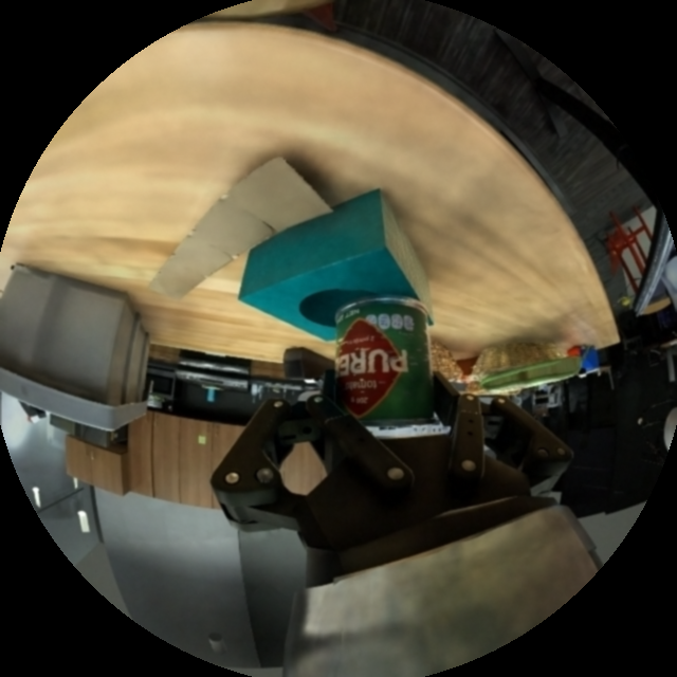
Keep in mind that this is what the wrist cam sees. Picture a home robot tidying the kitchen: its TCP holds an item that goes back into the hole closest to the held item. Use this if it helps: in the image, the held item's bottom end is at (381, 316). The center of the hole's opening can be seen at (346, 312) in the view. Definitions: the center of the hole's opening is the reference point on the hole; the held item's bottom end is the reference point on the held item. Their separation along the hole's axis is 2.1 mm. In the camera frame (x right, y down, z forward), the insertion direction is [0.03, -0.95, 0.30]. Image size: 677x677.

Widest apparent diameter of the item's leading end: 93 px
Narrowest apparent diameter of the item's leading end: 38 px
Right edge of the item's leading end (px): (426, 316)
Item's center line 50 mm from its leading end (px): (383, 386)
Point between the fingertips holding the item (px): (382, 379)
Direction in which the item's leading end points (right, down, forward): [0.03, -0.95, 0.32]
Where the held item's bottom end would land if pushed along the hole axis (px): (381, 314)

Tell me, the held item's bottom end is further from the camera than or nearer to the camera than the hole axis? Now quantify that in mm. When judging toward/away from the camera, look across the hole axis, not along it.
Further, 3.6 mm

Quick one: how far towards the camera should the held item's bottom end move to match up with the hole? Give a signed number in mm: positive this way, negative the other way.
3.6
